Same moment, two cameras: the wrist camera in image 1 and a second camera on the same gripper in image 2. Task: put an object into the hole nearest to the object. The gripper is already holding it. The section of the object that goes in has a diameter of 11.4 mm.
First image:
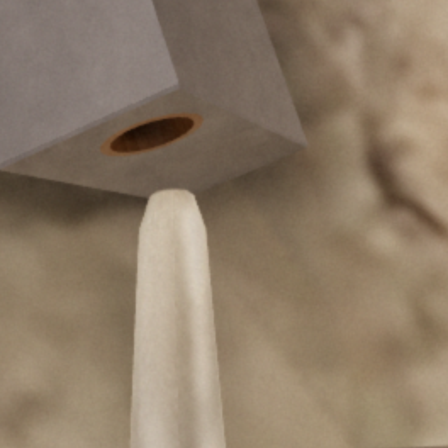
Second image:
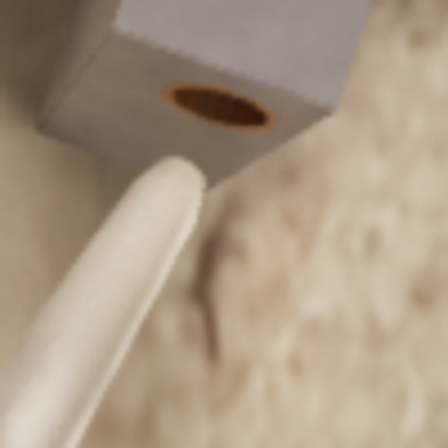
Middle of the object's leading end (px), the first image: (171, 192)
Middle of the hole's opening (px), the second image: (219, 107)
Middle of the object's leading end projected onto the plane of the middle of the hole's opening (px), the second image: (203, 110)
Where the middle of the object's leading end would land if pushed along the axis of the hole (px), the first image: (155, 141)

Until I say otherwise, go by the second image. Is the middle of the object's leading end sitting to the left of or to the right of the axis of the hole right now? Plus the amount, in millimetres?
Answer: Left, 1.8 mm

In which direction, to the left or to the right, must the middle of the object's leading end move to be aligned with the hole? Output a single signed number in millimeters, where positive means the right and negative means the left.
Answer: 1.8

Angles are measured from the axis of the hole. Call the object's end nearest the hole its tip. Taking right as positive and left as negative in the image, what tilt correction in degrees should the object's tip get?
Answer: -13°

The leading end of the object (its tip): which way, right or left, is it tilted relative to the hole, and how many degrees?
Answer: Right, 13°

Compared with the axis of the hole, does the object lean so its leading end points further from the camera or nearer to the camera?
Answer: Further
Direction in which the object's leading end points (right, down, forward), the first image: [-0.05, -0.96, 0.28]
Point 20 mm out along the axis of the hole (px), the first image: (194, 270)

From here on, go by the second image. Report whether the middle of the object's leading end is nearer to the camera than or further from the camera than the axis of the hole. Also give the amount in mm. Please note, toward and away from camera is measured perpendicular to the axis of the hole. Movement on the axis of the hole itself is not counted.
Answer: Further, 3.2 mm
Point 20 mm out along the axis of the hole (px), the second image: (172, 257)
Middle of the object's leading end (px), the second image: (185, 168)
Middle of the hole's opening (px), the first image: (152, 135)
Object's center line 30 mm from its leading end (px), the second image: (63, 362)
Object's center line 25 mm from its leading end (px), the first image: (175, 374)
